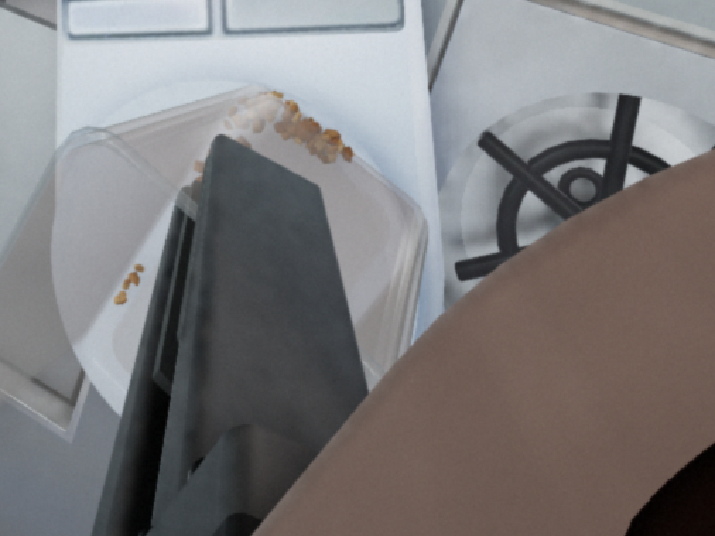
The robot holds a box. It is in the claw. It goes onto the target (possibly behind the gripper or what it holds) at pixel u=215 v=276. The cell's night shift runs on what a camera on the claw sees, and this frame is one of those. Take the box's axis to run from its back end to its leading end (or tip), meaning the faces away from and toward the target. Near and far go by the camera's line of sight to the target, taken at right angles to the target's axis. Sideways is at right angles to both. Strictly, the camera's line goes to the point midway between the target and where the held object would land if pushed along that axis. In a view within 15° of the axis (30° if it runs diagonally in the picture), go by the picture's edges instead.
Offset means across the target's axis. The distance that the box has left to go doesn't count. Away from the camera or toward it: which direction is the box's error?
Toward the camera.
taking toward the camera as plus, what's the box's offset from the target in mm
+12.9 mm
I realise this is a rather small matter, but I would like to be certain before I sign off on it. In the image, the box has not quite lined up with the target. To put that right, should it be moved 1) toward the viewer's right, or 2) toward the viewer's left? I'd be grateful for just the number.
2
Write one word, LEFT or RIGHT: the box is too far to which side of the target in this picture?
RIGHT
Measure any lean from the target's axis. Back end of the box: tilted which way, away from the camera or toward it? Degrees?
Away from the camera, 6°
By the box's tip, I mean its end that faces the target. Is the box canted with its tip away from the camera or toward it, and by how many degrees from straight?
Tip toward the camera, 6°
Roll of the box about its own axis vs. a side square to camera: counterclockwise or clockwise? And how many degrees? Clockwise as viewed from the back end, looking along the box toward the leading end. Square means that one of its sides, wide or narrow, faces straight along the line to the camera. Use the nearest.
4° counterclockwise
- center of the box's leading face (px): (238, 289)
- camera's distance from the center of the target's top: 24.4 cm
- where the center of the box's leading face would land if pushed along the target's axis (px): (254, 270)
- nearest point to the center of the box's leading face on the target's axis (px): (197, 294)
